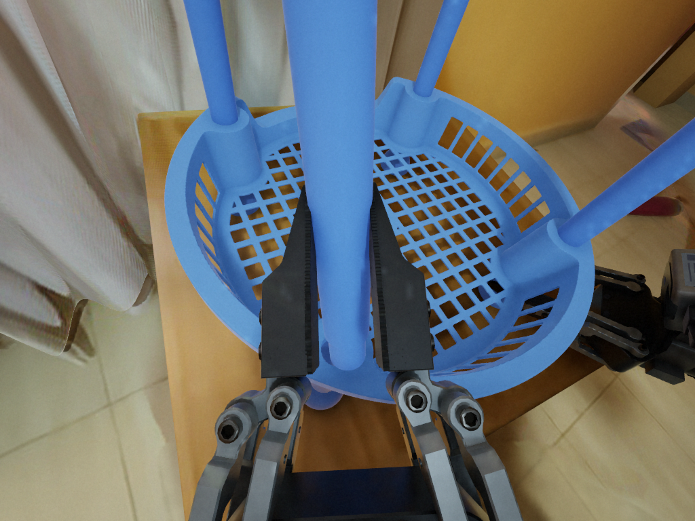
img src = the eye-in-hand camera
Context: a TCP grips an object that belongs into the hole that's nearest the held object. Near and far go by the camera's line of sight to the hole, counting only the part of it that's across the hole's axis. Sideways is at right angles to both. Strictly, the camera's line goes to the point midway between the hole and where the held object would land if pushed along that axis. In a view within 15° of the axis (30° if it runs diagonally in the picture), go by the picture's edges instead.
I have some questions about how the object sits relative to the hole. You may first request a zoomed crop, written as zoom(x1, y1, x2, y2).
zoom(270, 280, 430, 440)
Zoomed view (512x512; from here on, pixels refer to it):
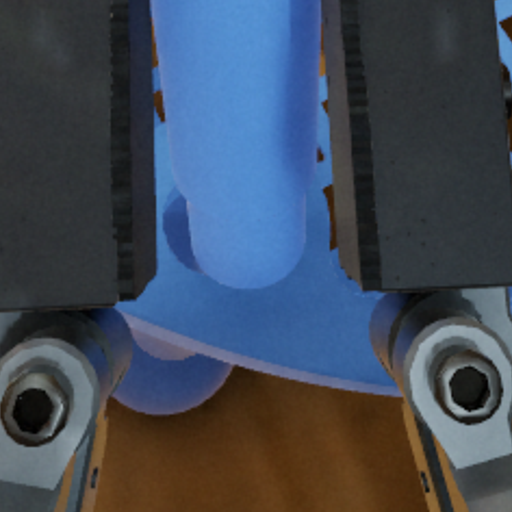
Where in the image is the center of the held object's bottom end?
[248, 241]
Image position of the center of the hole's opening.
[218, 219]
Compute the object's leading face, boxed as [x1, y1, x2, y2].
[191, 194, 304, 292]
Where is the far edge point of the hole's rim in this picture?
[245, 173]
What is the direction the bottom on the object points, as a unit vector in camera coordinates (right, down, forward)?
[0.03, 0.79, 0.62]
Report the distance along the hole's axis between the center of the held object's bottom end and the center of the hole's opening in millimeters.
8.6 mm
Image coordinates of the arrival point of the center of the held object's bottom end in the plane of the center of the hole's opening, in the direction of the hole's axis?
[239, 254]
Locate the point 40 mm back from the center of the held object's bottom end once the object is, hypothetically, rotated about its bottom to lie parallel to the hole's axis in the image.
[302, 157]
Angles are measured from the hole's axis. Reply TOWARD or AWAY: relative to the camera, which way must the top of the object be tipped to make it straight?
TOWARD
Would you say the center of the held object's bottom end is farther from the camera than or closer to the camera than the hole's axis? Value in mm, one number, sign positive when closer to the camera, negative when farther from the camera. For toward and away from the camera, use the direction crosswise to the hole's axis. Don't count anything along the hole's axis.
3.1
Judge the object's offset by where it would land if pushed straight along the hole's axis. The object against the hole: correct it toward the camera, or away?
away
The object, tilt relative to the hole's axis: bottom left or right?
Right
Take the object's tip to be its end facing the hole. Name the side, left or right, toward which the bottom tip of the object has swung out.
right
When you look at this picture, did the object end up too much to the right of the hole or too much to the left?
right
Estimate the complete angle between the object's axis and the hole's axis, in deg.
22.5°
